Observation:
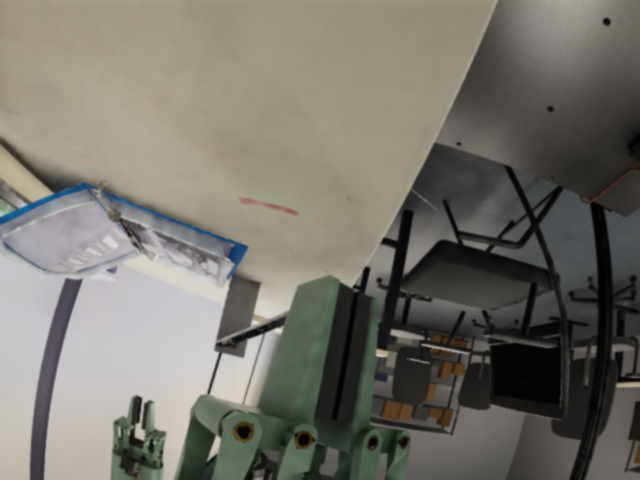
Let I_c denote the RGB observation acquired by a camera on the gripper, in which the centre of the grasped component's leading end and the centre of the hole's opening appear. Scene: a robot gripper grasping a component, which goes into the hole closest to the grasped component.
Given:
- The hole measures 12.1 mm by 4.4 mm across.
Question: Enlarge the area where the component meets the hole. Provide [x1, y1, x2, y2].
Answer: [170, 290, 270, 390]
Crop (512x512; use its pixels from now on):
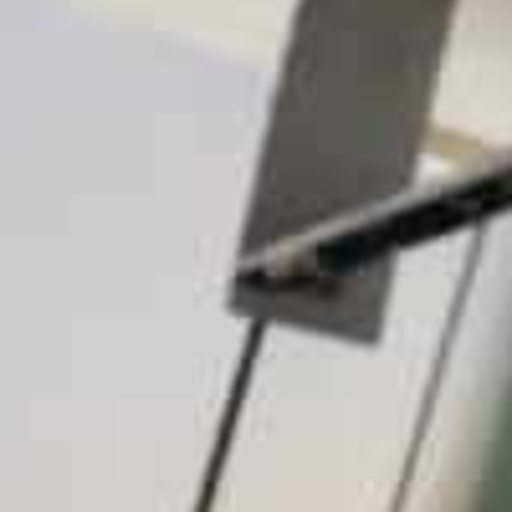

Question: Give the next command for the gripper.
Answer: Tilt the component's back end 21° to the left and 14° toward the bottom of the picture, pivoting on its leading end. Shift the component 8 mm to the right and 2 mm toward the bottom of the picture. Then slide it straight in.
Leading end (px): (252, 281)
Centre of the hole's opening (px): (304, 282)
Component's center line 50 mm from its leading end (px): (416, 217)
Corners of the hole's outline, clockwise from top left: (269, 259), (345, 278), (339, 305), (263, 286)
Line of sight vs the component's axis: 24°
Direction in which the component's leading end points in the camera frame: [-0.65, 0.43, 0.63]

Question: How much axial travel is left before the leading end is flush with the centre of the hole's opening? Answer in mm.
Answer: Unclear when looking along the axis: about 9 to 34 mm. A look from the side would help.
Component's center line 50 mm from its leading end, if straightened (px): (257, 323)
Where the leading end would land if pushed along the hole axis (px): (251, 269)
